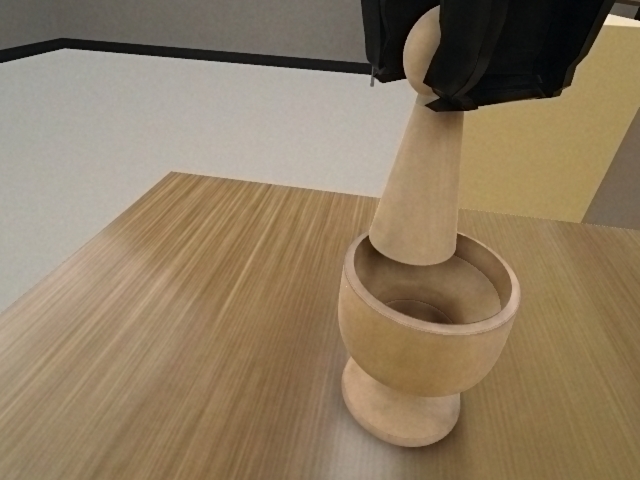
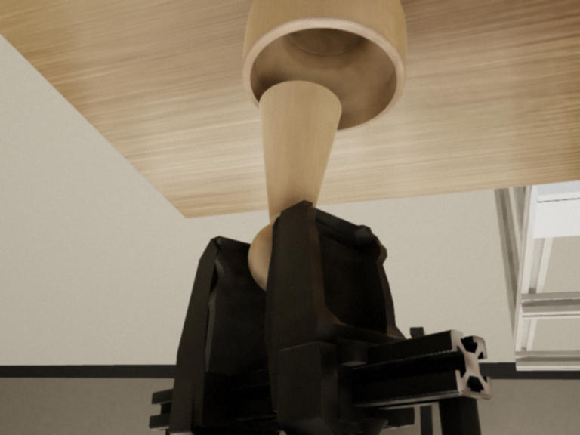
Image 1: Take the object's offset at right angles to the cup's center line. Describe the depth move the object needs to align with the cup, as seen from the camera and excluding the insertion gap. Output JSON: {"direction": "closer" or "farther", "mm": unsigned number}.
{"direction": "closer", "mm": 7.5}

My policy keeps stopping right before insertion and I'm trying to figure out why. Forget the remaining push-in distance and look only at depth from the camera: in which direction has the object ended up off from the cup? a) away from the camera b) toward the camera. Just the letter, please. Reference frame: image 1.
a

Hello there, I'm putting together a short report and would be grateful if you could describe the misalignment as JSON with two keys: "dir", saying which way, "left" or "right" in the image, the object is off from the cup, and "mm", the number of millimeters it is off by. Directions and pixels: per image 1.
{"dir": "left", "mm": 6.8}

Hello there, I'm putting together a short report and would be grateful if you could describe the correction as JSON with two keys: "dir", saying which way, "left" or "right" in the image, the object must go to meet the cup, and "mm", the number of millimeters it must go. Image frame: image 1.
{"dir": "right", "mm": 6.8}

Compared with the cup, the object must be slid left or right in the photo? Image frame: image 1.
Right
